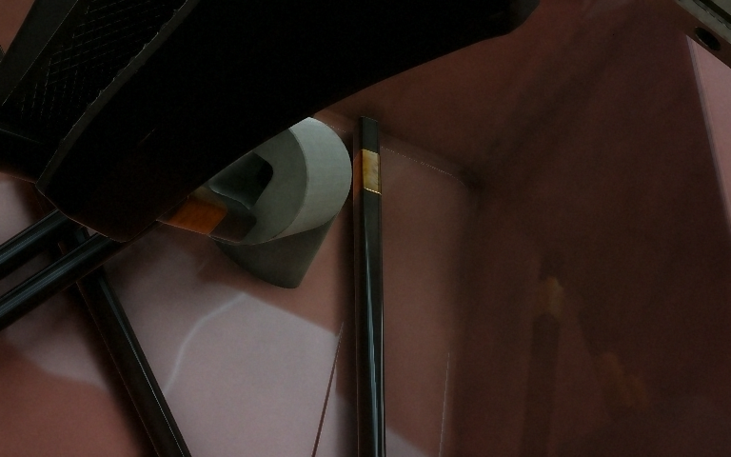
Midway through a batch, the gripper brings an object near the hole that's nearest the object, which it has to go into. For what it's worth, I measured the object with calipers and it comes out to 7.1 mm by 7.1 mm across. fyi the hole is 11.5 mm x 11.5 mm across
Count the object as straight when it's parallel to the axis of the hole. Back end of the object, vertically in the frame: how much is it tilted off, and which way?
10°, up

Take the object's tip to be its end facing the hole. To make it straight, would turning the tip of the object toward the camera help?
No

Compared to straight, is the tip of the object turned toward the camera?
Yes

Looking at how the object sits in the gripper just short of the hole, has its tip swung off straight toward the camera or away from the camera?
Its tip has swung 2° toward the camera.

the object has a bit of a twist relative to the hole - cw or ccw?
cw

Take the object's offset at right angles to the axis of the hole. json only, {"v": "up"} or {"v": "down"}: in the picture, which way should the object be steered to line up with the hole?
{"v": "up"}

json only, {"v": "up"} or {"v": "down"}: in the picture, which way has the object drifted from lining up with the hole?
{"v": "down"}

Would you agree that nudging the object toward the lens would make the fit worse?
No

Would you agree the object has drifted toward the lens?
No
